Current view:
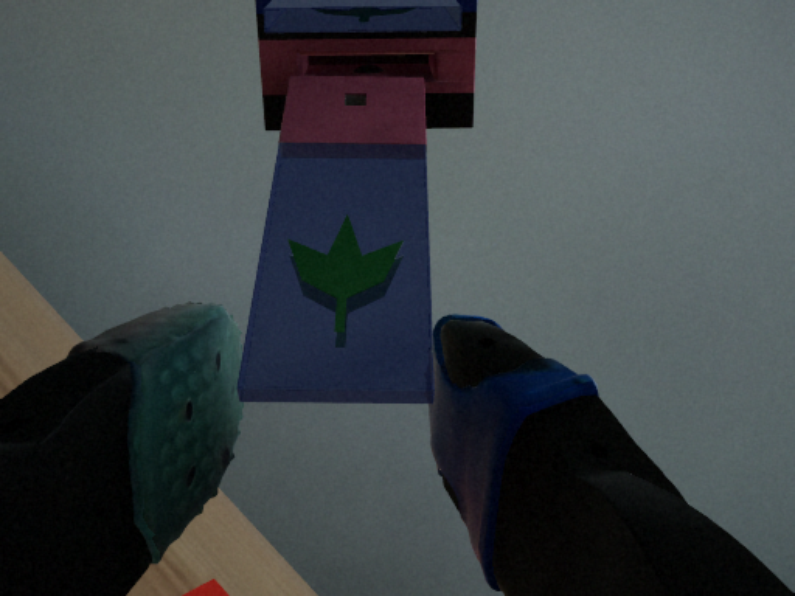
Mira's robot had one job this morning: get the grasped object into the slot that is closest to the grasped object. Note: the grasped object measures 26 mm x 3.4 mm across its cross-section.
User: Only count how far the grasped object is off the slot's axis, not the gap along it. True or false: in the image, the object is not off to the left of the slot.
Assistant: False
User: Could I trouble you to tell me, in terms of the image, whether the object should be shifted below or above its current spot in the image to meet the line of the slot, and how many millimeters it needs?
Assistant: Above, 1.6 mm
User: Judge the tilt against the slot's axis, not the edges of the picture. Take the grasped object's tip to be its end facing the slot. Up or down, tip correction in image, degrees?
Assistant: Down 20.7°
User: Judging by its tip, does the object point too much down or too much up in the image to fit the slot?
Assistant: up
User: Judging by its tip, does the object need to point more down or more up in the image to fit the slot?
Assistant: down
